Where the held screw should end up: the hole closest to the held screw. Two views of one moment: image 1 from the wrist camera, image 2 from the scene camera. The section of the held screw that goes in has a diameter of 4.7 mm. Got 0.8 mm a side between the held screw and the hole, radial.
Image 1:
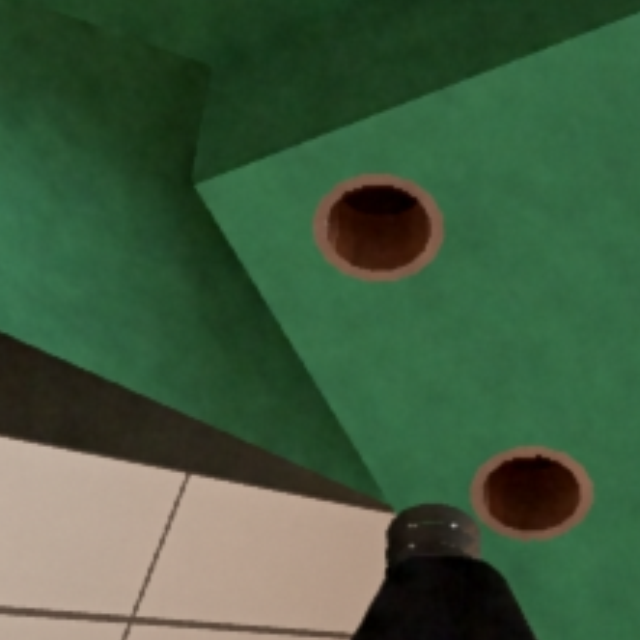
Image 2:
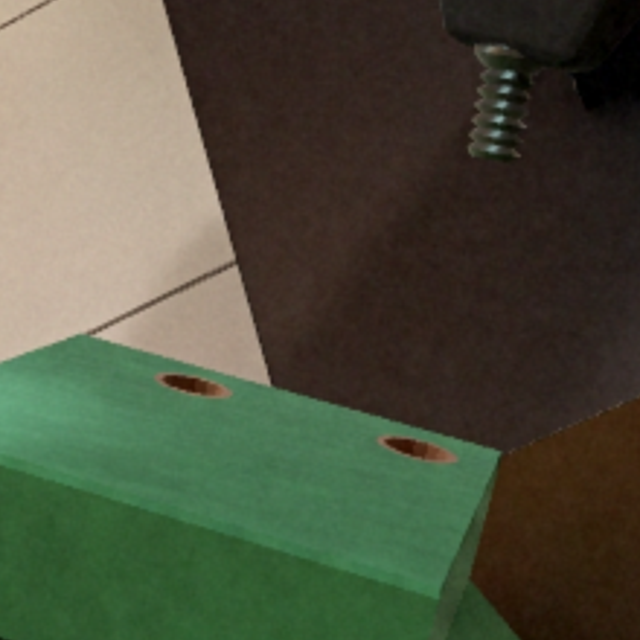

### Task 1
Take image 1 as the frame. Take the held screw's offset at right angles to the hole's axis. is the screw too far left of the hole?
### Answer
no
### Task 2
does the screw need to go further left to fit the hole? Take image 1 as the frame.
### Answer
yes
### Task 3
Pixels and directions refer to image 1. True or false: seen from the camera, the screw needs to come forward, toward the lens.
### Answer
False
